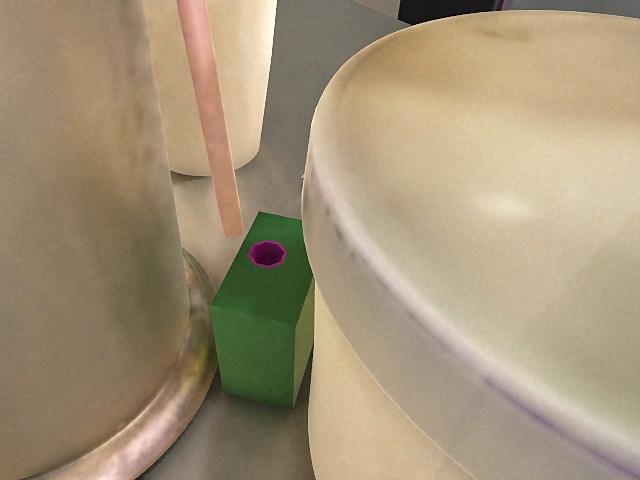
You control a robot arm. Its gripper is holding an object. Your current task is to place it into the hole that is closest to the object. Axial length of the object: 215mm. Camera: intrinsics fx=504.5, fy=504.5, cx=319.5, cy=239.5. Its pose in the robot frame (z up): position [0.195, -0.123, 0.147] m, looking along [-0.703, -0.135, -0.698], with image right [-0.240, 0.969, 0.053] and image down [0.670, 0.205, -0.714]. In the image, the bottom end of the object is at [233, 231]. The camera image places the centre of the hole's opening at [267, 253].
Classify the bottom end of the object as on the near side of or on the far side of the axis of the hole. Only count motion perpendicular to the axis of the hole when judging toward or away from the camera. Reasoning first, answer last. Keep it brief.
Leading end at [233, 231], hole at [267, 253]
Gap along the axis ≈ 6.3 mm
Pushed straight in, it lands at [235, 247]
Its miss has a component of 8.0 px to the far side
Scale that way ≈ 2.52 px/mm
Offset = 8.0 / 2.52 = 3.2 mm
Answer: Far side

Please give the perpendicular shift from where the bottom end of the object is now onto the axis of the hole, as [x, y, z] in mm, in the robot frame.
[-0.4, 9.5, 0.0]

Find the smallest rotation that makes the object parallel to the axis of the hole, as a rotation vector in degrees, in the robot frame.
[-4, -1, 0]

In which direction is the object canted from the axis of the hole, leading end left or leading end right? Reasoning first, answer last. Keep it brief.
Leading end at [233, 231]
50 mm back along its center line: [201, 56]
If it were straight, that would be at [217, 56]
The difference has a component of 16.6 px left
At about 4.93 px/mm, that's 16.6 / 4.93 = 3.4 mm
Its rear end leans asin(3.4 / 50) = 4° that way, so its leading end points right
Answer: Right

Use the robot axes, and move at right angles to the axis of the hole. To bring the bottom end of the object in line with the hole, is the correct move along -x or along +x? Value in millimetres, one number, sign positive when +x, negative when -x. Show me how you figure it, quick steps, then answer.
Move right ≈ 9.0 mm, along [-0.37, 0.93, 0.00]
Move to the far side ≈ -3.2 mm, along [-0.93, -0.37, 0.00]
x: 9.0 × -0.37 + -3.2 × -0.93 = -0.4 mm
Answer: -0.4

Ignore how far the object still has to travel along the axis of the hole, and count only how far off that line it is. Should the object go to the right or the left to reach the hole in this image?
The right

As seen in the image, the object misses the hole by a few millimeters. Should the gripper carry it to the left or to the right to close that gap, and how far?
To the right, 9.0 mm

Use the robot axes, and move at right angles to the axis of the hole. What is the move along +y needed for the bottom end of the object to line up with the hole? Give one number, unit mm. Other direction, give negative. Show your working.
Move right ≈ 9.0 mm, along [-0.37, 0.93, 0.00]
Move to the far side ≈ -3.2 mm, along [-0.93, -0.37, 0.00]
y: 9.0 × 0.93 + -3.2 × -0.37 = 9.6 mm
Answer: +9.6

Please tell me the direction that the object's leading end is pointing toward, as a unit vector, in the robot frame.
[-0.02, 0.07, -1.00]
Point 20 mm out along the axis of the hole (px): [265, 199]
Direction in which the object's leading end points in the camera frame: [0.01, 0.71, 0.70]
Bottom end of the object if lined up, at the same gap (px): [267, 237]
